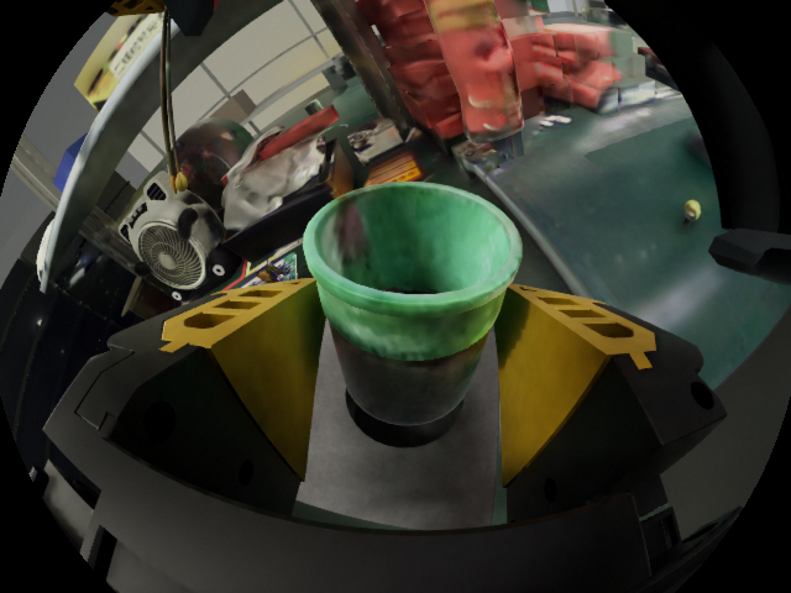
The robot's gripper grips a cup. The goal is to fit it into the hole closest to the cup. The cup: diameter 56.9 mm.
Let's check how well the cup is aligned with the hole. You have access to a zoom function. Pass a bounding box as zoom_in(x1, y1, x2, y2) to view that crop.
zoom_in(190, 130, 550, 490)
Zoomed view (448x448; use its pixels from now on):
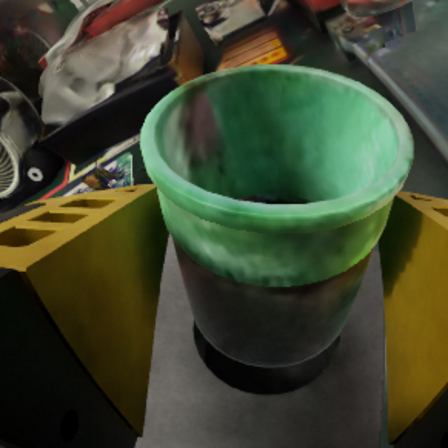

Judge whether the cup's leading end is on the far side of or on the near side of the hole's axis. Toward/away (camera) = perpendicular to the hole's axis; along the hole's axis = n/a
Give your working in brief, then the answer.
Leading end at [270, 292], hole at [267, 323]
Gap along the axis ≈ 19.0 mm
Pushed straight in, it lands at [269, 315]
Its miss has a component of 8.0 px to the far side
Scale that way ≈ 2.23 px/mm
Offset = 8.0 / 2.23 = 3.6 mm
Answer: Far side
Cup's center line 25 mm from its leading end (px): [272, 250]
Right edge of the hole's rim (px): [340, 326]
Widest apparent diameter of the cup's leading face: 159 px
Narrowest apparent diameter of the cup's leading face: 136 px
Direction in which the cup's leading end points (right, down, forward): [0.01, 0.69, 0.72]
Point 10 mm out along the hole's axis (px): [268, 312]
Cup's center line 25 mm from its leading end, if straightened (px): [273, 250]
